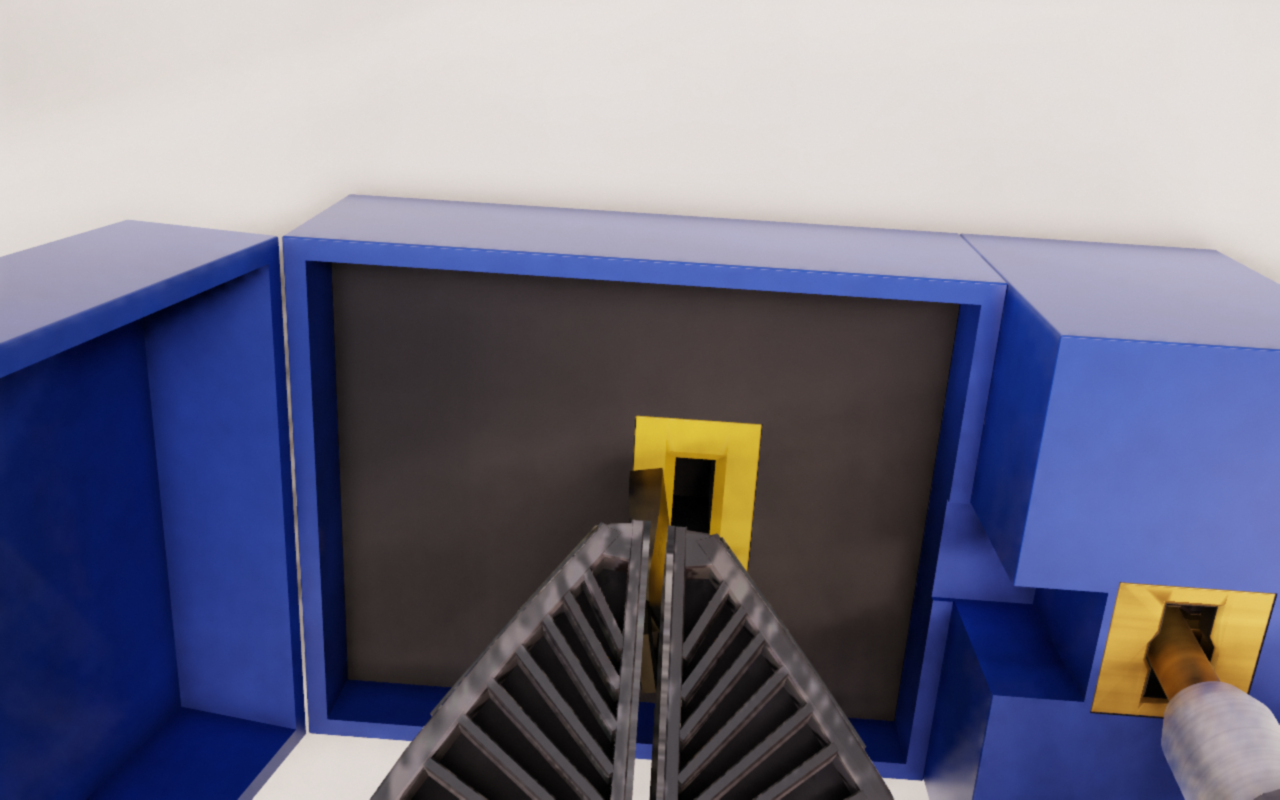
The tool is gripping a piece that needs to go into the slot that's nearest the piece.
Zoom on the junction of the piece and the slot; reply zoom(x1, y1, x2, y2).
zoom(380, 280, 810, 710)
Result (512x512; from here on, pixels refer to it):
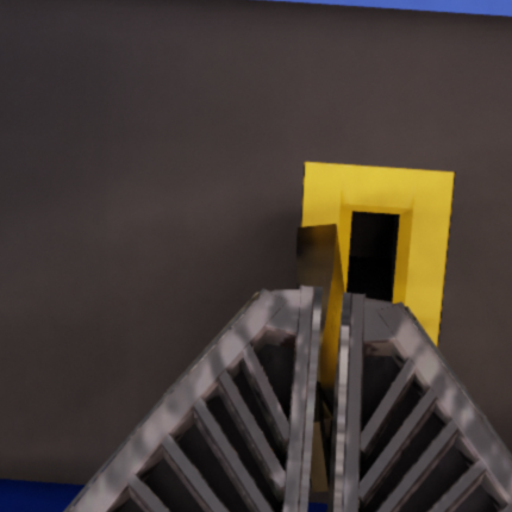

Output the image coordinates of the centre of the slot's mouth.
[372, 265]

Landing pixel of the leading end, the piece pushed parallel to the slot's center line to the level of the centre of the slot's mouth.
[327, 226]

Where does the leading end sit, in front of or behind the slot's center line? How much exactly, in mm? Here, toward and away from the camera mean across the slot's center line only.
4.9 mm in front

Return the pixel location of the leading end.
[322, 271]

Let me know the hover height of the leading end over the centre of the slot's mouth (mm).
12.7

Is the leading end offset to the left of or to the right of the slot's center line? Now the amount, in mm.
5.7 mm left

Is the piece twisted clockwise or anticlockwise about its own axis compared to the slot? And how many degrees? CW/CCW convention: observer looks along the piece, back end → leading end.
10° anticlockwise

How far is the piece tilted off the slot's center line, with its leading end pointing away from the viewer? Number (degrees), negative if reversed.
0

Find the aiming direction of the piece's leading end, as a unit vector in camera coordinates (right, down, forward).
[0.02, -0.34, 0.94]

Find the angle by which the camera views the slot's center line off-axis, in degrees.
25

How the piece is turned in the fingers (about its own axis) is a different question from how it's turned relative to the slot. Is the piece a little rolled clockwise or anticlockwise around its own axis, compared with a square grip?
Anticlockwise

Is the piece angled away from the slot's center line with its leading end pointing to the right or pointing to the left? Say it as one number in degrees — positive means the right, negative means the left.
-1

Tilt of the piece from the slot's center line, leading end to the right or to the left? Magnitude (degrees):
1° left

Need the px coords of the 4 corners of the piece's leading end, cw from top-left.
[297, 227], [336, 223], [347, 315], [309, 318]

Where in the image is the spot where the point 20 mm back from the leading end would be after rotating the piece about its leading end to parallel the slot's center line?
[314, 359]

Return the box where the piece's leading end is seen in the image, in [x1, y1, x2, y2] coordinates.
[297, 223, 347, 318]
